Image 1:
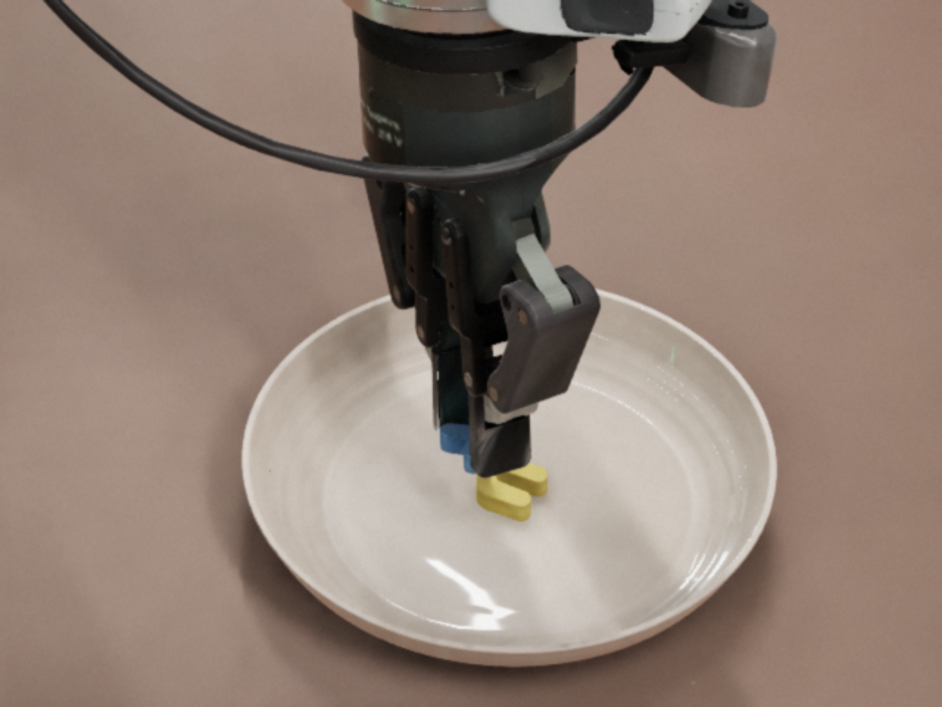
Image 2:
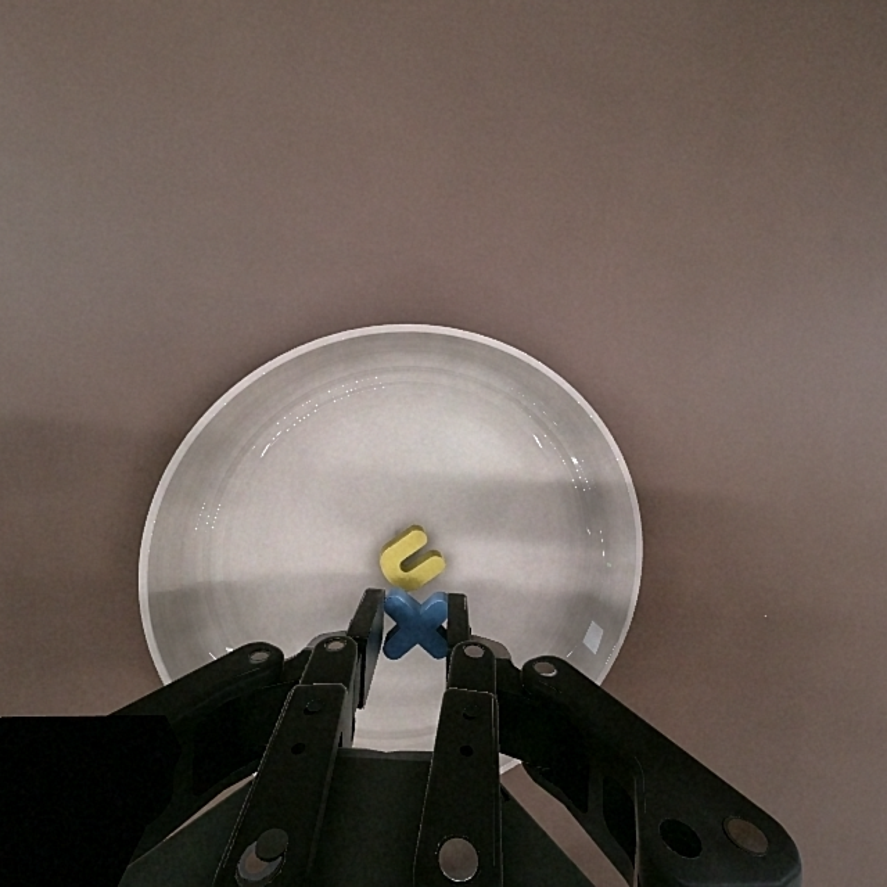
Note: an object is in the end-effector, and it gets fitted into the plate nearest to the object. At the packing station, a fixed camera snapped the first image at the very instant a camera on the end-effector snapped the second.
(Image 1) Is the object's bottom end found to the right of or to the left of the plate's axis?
Left

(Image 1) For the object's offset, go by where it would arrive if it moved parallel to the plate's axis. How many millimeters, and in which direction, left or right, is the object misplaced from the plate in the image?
10.4 mm, left

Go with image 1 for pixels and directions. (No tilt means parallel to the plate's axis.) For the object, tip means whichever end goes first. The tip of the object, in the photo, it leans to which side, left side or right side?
right

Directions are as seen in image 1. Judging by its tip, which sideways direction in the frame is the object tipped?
Right

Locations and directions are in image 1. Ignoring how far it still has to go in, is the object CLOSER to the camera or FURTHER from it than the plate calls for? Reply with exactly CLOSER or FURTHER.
CLOSER

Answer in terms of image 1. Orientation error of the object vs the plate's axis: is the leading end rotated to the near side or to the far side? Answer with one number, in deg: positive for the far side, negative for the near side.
-9.5

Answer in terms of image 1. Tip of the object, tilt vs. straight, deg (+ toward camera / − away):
9.5°

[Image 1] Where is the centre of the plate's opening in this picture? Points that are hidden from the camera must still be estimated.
(509, 454)

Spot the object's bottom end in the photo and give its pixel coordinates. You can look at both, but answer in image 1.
(481, 451)

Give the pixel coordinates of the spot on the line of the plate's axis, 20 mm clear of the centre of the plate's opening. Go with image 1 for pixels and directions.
(510, 414)

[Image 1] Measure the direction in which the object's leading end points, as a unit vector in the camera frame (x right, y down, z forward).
[0.05, 0.84, 0.54]

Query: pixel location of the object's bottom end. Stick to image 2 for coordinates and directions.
(418, 618)

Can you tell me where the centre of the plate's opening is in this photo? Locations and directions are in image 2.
(416, 579)

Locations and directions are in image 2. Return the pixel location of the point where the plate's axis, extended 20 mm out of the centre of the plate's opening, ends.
(421, 604)

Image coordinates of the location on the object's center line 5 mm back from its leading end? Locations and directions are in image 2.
(417, 625)

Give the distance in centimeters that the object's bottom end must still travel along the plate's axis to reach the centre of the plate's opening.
0.75 cm

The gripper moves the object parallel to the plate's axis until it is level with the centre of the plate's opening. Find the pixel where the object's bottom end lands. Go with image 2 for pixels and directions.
(416, 608)

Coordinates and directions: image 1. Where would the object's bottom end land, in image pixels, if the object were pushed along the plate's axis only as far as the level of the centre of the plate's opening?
(481, 465)

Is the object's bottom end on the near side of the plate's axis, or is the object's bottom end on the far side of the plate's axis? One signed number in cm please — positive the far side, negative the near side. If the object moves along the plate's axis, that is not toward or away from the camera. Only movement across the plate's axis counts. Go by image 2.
1.21

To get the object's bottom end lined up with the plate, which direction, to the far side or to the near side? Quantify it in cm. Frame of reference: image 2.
1.21 cm to the near side

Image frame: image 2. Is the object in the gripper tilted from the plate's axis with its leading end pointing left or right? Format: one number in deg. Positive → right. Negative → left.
9.6
